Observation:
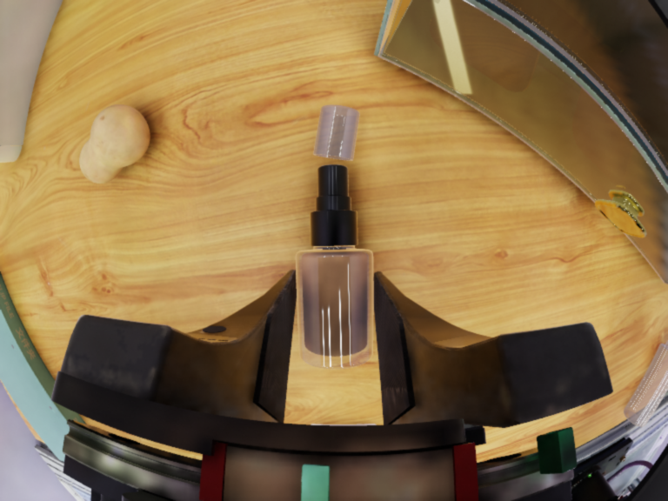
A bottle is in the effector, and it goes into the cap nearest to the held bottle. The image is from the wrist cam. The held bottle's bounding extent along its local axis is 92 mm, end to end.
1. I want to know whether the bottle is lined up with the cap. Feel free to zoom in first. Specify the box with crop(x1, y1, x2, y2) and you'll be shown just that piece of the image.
crop(250, 150, 390, 290)
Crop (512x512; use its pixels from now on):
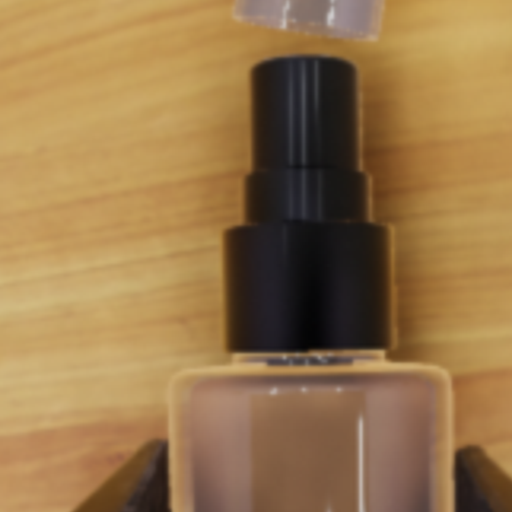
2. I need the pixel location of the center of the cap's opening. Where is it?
(305, 28)
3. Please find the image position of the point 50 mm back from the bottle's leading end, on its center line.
(311, 446)
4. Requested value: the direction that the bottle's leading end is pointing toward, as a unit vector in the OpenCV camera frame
[-0.02, -1.00, -0.03]
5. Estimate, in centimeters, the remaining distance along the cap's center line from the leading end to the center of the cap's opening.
0.51 cm
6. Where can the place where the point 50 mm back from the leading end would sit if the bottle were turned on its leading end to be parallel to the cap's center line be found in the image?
(250, 428)
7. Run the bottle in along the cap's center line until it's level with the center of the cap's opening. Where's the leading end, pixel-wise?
(309, 29)
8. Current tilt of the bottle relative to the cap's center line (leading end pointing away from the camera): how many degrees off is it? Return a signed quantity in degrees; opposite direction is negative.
12
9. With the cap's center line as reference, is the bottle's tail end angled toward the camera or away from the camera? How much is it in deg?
toward, 12°
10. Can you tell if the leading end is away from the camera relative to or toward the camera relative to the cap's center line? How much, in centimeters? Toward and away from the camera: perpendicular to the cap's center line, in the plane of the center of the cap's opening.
Hard to tell from this view: probably between 0.80 cm toward and 1.60 cm away. A closer look or another angle would help.
